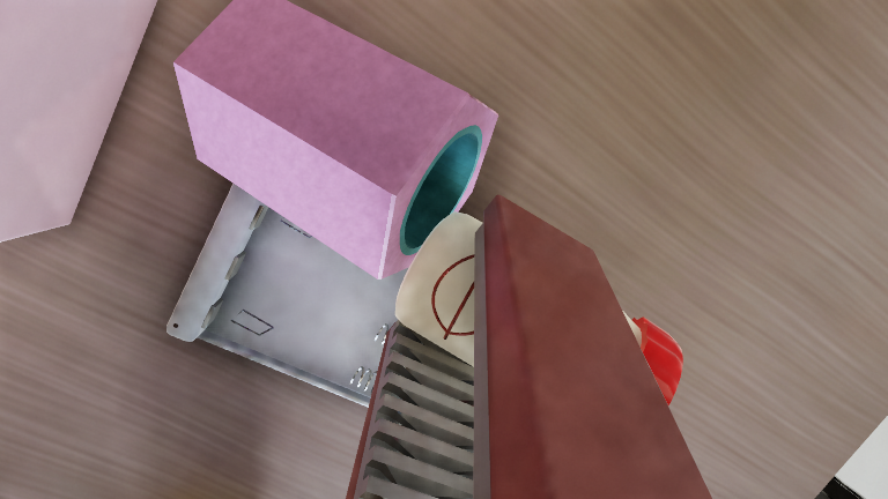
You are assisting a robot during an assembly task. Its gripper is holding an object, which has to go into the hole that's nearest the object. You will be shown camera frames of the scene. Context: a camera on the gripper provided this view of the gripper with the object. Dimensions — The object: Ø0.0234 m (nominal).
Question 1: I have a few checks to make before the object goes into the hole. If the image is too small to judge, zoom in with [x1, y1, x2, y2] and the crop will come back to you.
[90, 10, 540, 460]
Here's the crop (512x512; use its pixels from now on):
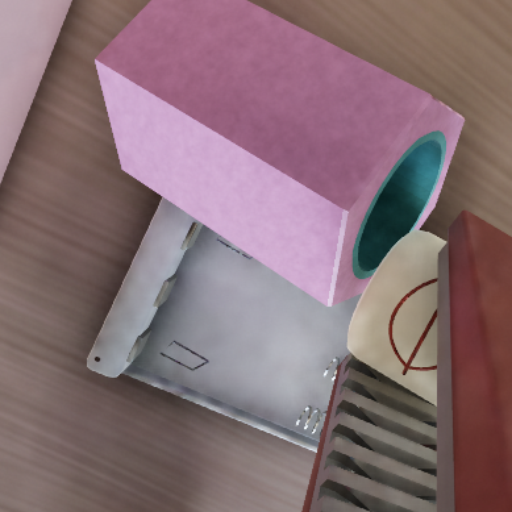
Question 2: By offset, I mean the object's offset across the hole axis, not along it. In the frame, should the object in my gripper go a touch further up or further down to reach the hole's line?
up
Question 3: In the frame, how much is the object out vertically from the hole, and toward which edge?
13 mm, toward the bottom edge
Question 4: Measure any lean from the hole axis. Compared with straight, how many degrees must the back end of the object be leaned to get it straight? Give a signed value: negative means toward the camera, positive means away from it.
-5°
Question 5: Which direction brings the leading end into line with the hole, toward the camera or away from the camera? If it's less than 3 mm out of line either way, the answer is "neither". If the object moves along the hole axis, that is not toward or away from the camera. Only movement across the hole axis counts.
neither
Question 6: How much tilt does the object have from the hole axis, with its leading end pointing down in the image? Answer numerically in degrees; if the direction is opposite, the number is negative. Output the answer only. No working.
2
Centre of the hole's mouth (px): (401, 208)
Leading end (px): (379, 286)
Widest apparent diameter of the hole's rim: 149 px
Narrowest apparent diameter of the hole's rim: 45 px
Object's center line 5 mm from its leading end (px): (405, 302)
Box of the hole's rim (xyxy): [358, 140, 441, 271]
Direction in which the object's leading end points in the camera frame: [-0.86, -0.48, 0.15]
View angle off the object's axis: 80°
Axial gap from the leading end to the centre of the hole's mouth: 4 mm
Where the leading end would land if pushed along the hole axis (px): (359, 274)
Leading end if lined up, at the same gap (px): (421, 219)
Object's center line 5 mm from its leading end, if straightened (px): (404, 303)
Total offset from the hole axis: 13 mm
